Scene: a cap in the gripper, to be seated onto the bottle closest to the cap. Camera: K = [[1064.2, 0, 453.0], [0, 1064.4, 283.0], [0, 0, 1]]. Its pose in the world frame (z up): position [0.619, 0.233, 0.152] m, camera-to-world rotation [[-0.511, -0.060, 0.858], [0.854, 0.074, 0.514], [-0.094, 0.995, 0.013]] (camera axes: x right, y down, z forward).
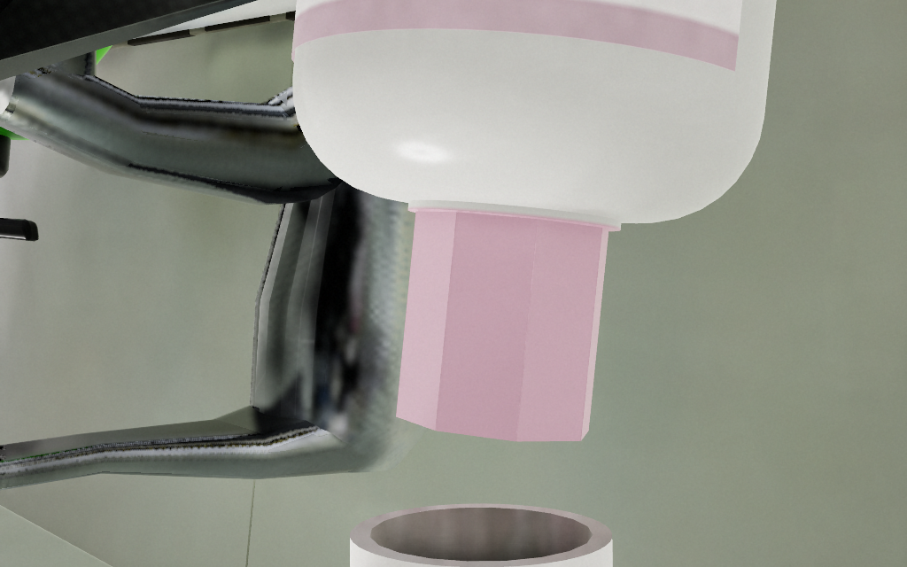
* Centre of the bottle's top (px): (494, 424)
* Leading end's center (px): (480, 531)
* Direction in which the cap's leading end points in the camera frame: [0.00, -1.00, -0.01]
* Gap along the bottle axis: 9 mm

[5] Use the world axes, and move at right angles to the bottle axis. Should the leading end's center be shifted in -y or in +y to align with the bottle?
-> +y

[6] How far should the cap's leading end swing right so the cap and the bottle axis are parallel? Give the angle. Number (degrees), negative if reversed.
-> +5.7

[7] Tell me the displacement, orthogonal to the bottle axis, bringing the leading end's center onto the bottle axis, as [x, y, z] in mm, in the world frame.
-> [3.4, 2.7, 0.0]

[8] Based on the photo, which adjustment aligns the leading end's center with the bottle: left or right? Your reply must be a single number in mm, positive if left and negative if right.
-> 0

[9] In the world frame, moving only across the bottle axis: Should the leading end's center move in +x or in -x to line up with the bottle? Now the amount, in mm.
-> +x, 3 mm

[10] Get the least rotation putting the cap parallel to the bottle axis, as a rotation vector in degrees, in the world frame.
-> [5, 3, 0]

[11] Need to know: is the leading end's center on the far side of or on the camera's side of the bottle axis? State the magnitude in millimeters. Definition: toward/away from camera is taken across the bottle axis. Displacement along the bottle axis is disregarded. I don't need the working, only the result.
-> Camera's side, 4 mm

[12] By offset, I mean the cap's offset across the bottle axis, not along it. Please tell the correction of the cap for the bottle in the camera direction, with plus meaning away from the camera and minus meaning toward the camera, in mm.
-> +4 mm
